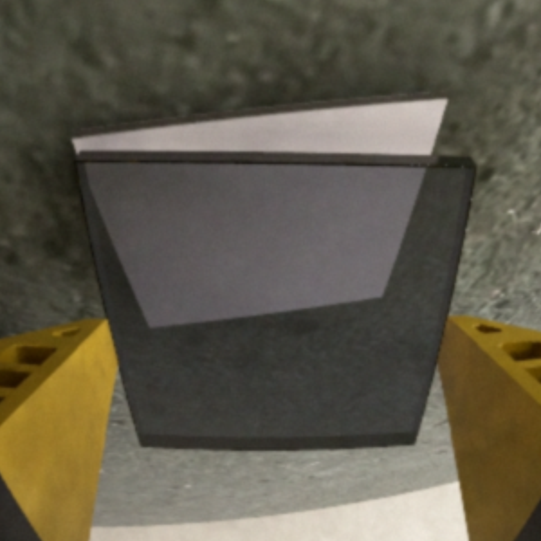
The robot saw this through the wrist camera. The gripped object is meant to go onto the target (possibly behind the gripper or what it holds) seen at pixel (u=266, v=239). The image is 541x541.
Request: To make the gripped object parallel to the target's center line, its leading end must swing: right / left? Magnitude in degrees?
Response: left, 6°

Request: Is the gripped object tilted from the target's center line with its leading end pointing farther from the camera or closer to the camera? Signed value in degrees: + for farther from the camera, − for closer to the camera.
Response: 24

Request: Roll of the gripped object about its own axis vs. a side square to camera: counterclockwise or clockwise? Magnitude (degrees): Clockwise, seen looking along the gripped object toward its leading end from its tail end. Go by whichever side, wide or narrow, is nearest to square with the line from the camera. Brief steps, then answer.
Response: Across its leading end, its midline runs from (114, 321) to (440, 319)
Square to the camera, that would run from (114, 322) to (440, 318)
So it's rolled about 0°
So: 0°

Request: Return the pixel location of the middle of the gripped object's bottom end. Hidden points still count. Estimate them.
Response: (277, 324)

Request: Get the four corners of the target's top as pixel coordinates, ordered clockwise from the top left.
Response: (69, 138), (449, 98), (382, 297), (148, 328)

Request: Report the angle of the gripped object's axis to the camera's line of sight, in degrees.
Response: 42°

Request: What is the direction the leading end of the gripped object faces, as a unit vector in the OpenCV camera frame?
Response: [0.00, -0.48, 0.88]

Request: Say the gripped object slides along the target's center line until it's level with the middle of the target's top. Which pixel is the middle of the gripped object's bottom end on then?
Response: (263, 240)

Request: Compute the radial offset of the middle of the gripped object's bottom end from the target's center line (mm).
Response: 0.9 mm
